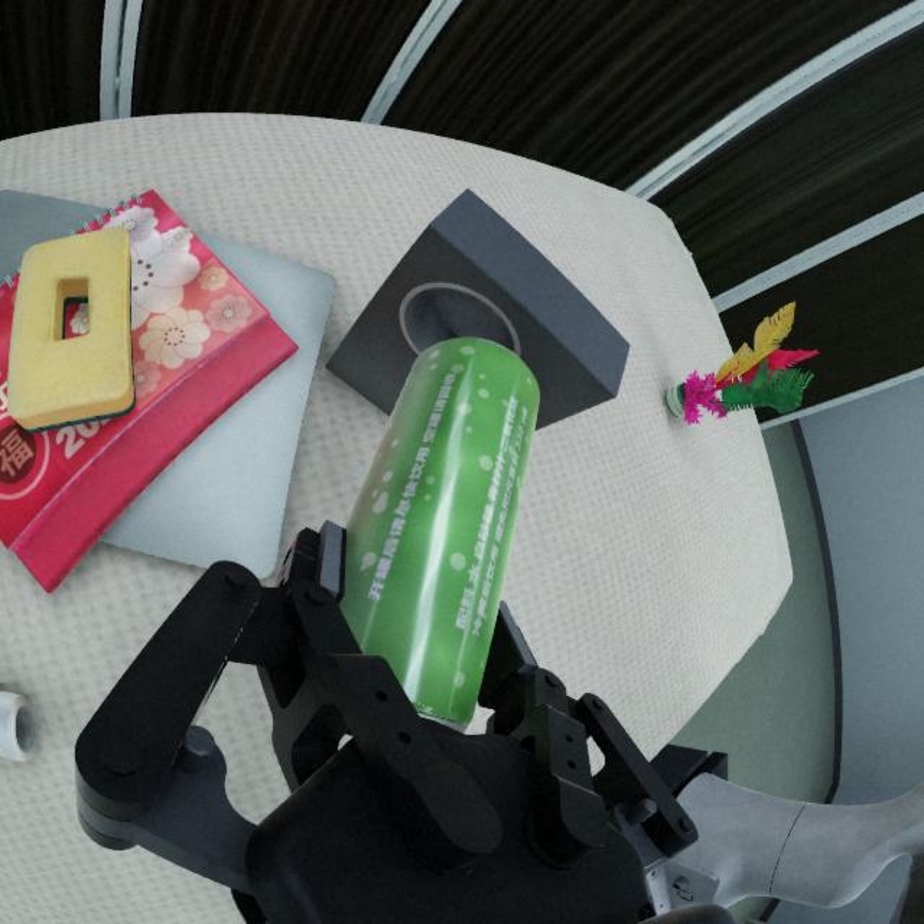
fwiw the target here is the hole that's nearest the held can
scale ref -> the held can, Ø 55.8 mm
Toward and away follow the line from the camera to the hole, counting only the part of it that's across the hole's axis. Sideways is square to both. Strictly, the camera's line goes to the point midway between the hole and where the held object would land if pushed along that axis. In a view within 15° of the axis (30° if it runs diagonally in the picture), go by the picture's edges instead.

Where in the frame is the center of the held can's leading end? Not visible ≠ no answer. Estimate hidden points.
(477, 379)
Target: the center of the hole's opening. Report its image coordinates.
(457, 337)
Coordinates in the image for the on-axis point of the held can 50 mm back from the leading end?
(448, 474)
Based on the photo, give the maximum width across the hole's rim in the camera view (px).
120 px
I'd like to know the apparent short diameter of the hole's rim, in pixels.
79 px
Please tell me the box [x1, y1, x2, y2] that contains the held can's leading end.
[423, 334, 534, 416]
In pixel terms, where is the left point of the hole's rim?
(406, 307)
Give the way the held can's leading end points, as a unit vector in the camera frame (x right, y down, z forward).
[0.23, -0.81, 0.54]
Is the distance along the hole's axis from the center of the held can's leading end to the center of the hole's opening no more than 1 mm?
no
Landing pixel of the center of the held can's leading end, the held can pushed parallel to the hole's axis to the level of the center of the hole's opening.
(500, 339)
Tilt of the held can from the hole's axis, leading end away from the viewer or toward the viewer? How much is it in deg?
away, 7°
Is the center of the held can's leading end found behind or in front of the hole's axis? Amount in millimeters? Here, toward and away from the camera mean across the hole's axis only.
in front, 14.6 mm
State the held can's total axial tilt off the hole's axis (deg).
11°
